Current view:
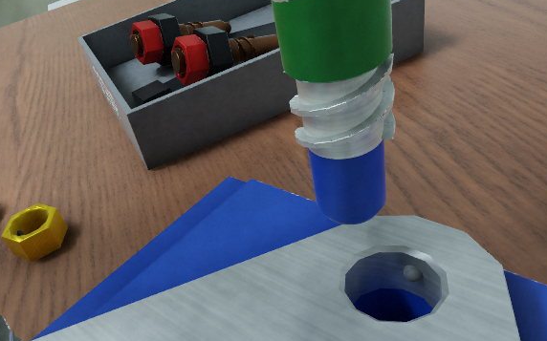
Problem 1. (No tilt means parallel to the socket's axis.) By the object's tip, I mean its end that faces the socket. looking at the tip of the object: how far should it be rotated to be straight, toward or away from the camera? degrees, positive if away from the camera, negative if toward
-2°

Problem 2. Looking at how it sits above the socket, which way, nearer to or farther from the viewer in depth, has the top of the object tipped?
Toward the viewer

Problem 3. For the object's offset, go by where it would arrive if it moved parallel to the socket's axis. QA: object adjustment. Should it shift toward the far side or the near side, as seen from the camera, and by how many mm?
Near side, 12.1 mm

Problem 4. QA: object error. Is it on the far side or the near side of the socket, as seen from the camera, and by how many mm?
Far side, 12.1 mm

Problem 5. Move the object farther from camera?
No

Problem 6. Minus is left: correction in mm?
7.9 mm

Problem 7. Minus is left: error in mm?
-7.9 mm
